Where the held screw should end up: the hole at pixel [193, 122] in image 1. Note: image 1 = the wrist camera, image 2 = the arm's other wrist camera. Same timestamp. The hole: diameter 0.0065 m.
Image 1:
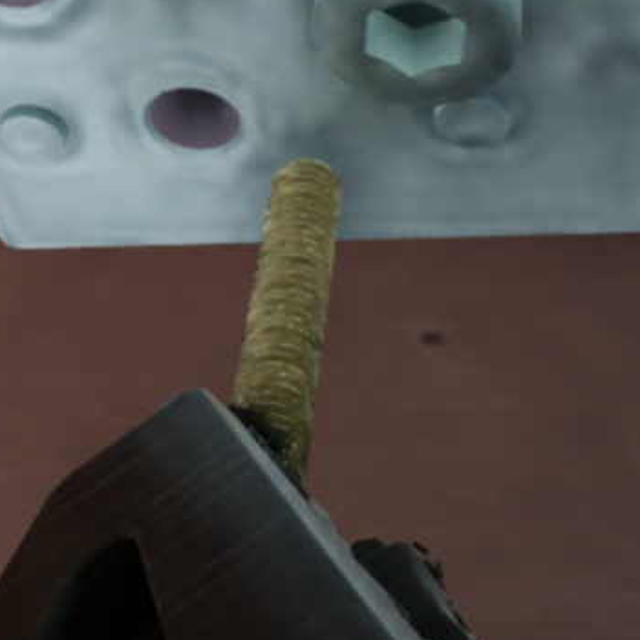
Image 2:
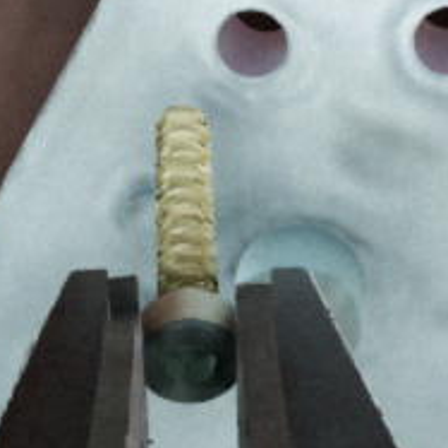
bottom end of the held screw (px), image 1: (307,178)
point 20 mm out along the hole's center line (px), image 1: (144,363)
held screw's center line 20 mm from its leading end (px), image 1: (274,388)
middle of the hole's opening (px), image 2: (251,45)
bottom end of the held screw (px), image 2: (182,120)
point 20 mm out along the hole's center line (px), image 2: (224,137)
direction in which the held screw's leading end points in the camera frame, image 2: [-0.01, -0.55, 0.84]
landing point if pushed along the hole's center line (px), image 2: (187,105)
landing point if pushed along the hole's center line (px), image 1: (313,139)

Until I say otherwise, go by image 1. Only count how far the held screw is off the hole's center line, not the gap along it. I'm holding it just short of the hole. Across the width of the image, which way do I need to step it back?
To the left.

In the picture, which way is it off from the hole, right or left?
right

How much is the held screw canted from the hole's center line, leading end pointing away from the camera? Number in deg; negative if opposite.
+12.0

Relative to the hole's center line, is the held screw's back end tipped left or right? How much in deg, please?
left, 1.4°

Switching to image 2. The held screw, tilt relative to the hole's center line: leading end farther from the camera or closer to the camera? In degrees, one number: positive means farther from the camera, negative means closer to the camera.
-4.8

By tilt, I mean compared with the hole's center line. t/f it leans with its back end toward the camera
false

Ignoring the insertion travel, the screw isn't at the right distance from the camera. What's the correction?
Bring it closer to the camera.
